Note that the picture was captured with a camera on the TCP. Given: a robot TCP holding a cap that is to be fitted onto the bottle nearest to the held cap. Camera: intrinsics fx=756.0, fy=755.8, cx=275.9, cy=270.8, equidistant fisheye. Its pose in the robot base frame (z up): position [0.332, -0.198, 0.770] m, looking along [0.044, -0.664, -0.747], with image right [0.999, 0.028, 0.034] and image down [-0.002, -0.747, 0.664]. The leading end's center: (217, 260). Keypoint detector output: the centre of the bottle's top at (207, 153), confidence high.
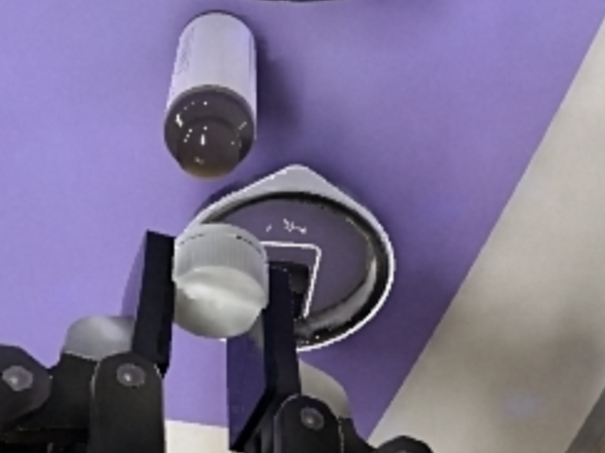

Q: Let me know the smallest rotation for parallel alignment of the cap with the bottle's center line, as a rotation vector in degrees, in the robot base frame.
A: [-1, 0, 0]
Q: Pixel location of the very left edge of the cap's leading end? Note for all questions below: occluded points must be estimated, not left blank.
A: (167, 258)
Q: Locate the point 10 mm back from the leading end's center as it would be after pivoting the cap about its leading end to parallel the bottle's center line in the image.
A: (215, 292)
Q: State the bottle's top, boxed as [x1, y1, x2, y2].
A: [175, 126, 240, 180]
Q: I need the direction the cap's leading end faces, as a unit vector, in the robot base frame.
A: [0.00, 0.02, -1.00]
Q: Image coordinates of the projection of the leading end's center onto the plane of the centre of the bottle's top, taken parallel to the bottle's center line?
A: (220, 169)
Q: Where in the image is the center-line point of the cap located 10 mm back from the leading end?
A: (216, 293)
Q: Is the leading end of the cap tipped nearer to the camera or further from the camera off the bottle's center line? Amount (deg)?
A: nearer, 1°
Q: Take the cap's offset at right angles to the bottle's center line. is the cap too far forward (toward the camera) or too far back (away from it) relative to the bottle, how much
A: too far back, 4.5 mm
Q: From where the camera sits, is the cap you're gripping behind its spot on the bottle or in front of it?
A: Behind
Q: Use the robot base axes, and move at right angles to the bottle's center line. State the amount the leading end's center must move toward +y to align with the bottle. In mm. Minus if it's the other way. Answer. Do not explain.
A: 4.8
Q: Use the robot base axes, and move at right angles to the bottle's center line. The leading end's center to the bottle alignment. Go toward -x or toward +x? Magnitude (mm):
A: -x, 3.2 mm
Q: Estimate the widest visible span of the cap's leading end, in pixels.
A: 100 px
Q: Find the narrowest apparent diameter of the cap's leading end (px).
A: 74 px
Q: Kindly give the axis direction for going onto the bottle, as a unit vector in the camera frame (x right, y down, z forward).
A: [-0.03, -0.66, 0.75]
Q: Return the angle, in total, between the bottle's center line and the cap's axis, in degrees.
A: 1°
